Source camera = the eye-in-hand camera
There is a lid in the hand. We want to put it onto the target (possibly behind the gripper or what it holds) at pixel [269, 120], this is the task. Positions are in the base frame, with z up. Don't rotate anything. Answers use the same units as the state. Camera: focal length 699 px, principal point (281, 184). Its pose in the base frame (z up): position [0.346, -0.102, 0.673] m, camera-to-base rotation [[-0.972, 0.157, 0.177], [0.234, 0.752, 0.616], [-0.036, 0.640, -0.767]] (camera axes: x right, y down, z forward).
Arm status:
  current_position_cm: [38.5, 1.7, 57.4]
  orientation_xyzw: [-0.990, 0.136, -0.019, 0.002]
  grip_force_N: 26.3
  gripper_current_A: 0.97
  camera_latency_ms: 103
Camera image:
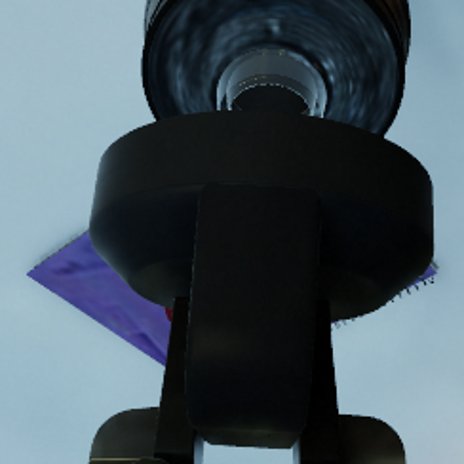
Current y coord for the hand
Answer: 1.7
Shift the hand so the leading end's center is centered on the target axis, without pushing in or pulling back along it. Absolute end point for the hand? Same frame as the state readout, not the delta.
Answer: [38.7, 2.0, 57.4]
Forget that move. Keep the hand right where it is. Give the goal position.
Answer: [38.5, 1.7, 57.4]
